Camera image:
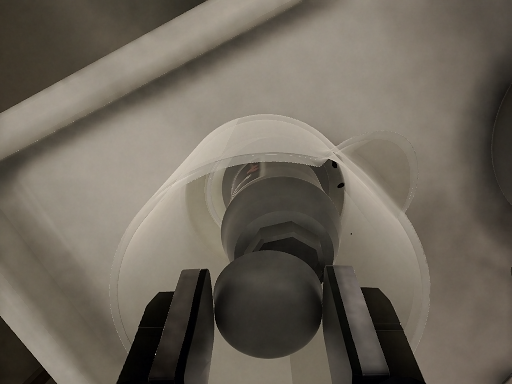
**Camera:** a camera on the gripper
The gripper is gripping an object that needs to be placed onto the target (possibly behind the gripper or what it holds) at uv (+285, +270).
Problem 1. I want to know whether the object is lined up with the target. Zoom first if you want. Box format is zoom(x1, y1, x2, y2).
zoom(190, 180, 380, 370)
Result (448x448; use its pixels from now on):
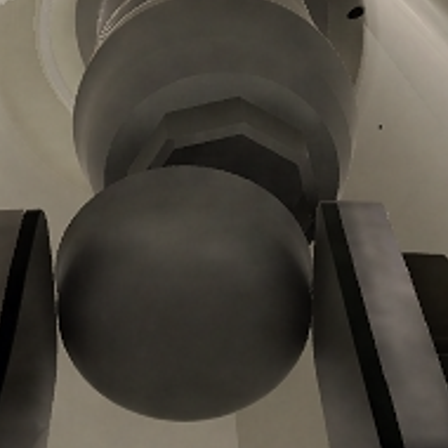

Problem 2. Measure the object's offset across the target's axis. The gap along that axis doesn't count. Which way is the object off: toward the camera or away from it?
Away from the camera, 4.3 mm.

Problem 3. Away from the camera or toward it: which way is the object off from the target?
away

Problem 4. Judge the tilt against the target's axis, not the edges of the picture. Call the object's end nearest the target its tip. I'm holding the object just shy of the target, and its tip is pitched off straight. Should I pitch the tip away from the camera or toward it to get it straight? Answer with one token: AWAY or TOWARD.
AWAY

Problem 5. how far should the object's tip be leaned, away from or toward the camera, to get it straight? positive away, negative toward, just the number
+3°

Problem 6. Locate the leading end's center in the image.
(183, 277)

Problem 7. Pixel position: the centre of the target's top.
(225, 212)

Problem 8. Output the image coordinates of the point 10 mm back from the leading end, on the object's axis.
(184, 334)

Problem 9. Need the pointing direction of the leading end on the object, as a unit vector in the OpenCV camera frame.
[0.01, -0.39, 0.92]

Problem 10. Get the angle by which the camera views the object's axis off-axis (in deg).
36 deg

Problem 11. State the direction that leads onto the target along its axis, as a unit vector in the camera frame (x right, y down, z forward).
[0.00, -0.35, 0.94]

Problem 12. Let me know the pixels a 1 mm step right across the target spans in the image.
8.4

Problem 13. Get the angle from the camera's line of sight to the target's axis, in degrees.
30 deg

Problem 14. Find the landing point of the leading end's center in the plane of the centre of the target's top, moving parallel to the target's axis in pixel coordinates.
(182, 247)

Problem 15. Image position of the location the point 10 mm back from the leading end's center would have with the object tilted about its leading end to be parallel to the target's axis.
(186, 330)

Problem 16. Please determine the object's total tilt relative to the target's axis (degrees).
3 deg

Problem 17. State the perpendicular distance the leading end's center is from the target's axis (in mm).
7.1 mm
